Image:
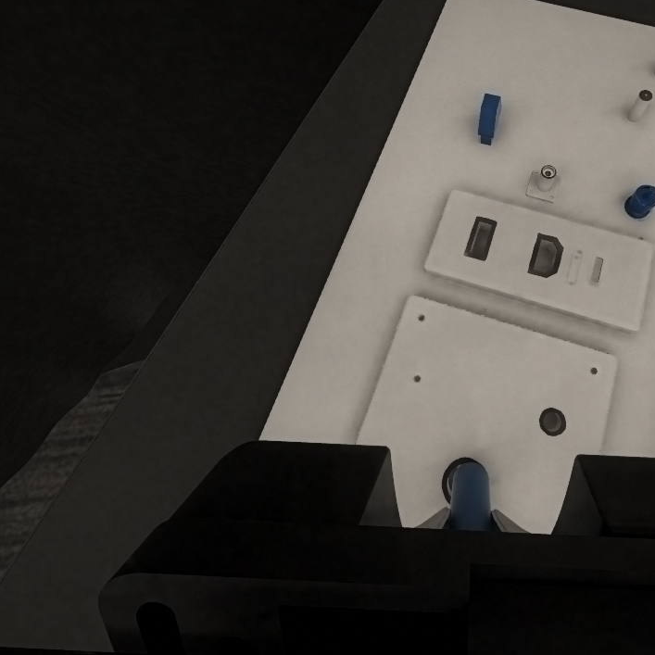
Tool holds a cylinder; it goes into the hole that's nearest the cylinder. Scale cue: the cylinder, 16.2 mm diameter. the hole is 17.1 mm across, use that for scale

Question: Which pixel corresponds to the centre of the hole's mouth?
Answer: (465, 484)
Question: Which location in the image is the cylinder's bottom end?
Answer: (471, 480)
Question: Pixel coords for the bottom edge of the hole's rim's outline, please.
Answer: (465, 505)
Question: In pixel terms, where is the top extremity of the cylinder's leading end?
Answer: (471, 461)
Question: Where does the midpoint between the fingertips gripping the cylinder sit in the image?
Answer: (468, 519)
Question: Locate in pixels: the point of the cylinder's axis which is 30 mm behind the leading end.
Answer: (470, 523)
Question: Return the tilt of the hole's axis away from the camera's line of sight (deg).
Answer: 13°
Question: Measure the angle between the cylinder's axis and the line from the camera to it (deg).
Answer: 28°
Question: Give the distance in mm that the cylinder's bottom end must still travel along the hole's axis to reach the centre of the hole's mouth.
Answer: Hard to tell from nearly end-on: about 0 to 8 mm. A look from the side would help.
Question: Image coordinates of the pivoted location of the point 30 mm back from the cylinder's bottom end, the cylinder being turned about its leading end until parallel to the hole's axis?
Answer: (470, 500)
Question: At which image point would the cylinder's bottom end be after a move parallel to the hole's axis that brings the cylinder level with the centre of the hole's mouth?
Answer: (471, 477)
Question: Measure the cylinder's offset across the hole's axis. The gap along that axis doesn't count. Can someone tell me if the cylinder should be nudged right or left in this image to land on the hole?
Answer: It should be nudged left.
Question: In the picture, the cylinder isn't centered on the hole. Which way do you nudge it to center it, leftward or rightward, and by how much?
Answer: Leftward, 3 mm
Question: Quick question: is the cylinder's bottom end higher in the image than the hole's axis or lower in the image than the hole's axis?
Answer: higher
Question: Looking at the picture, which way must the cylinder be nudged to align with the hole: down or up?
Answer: Down
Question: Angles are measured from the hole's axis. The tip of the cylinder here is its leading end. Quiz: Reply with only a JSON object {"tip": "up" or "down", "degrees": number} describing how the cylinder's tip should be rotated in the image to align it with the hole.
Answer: {"tip": "down", "degrees": 15}
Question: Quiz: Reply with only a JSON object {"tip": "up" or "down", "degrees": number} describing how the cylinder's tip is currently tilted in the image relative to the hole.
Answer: {"tip": "up", "degrees": 15}
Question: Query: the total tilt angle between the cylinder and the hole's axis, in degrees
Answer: 15°
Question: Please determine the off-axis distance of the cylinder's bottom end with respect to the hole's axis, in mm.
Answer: 4 mm
